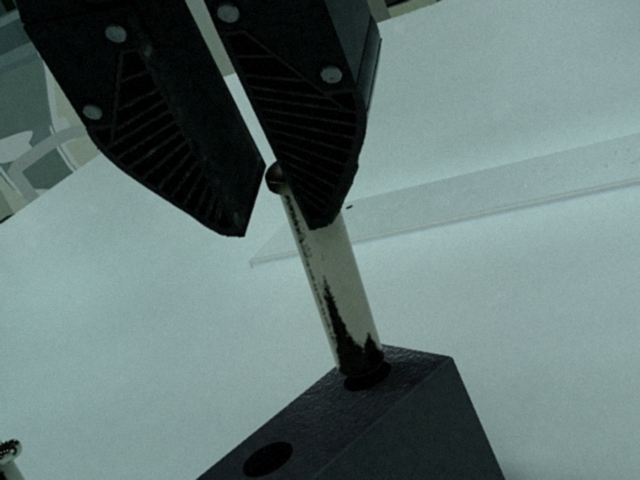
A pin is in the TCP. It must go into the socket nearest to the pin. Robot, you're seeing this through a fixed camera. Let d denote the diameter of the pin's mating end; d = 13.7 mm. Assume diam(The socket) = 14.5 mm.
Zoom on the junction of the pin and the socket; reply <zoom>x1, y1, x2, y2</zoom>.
<zoom>190, 130, 460, 400</zoom>
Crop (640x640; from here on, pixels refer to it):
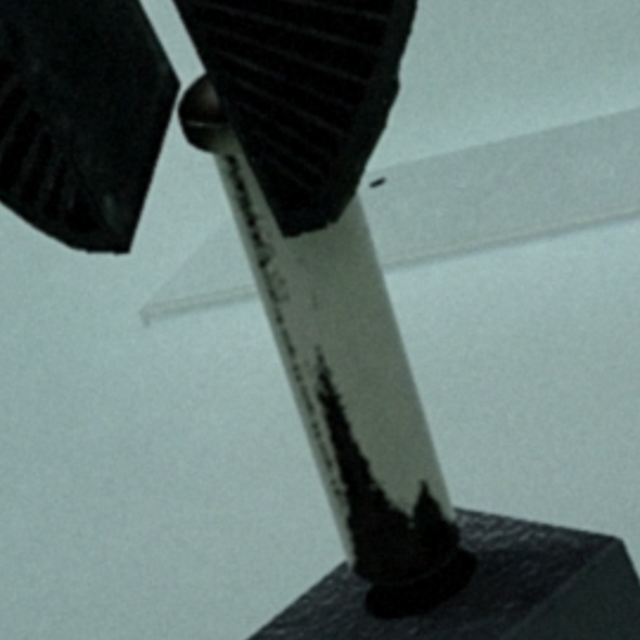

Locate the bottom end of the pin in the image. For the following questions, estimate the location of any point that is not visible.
(405, 551)

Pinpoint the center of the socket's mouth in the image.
(420, 583)

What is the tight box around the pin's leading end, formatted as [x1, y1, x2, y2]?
[349, 514, 462, 589]

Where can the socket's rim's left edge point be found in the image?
(365, 609)

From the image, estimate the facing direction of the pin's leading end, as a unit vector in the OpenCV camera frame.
[0.26, 0.83, 0.49]

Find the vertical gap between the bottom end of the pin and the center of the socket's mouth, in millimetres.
4.6

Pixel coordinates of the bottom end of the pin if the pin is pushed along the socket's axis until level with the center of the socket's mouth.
(420, 583)

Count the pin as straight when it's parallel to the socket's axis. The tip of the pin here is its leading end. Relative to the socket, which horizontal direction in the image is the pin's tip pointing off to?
Left

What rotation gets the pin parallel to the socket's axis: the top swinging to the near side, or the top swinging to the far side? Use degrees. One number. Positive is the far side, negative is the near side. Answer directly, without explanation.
+11

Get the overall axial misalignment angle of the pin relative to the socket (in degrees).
13
